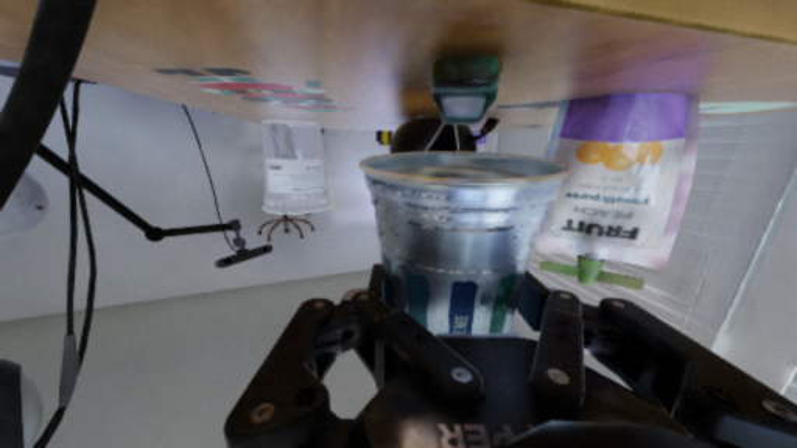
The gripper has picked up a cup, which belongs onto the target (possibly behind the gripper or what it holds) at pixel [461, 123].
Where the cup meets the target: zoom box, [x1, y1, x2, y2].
[290, 10, 650, 370]
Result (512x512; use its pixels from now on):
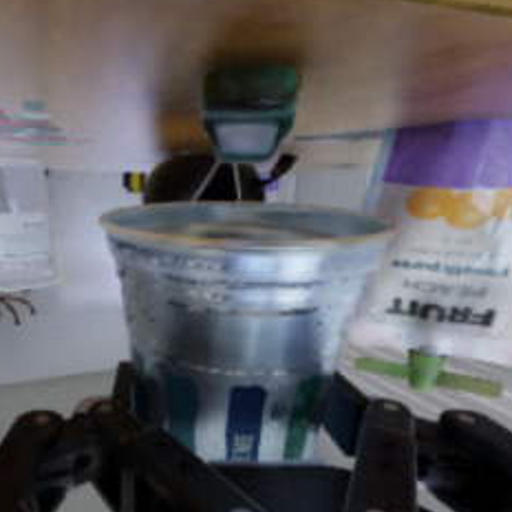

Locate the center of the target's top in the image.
x=243, y=162

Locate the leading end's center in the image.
x=237, y=213

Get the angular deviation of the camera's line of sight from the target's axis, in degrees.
86°

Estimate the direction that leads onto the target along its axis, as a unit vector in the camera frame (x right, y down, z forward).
[0.02, -0.96, -0.29]

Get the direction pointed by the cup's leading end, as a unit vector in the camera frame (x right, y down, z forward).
[0.00, -0.93, -0.36]

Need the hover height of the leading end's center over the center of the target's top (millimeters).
16.6 mm

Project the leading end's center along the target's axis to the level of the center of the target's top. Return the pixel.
x=242, y=162

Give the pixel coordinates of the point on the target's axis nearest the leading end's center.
x=239, y=213

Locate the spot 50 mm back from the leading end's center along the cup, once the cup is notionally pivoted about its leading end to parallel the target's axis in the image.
x=226, y=346

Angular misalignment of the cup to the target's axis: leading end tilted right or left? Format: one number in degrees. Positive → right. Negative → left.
0

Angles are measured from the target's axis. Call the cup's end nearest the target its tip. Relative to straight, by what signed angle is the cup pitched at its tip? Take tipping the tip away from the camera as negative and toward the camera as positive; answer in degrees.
+4°

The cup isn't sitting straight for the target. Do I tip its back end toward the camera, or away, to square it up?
Toward

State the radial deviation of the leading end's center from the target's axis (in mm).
0.5 mm
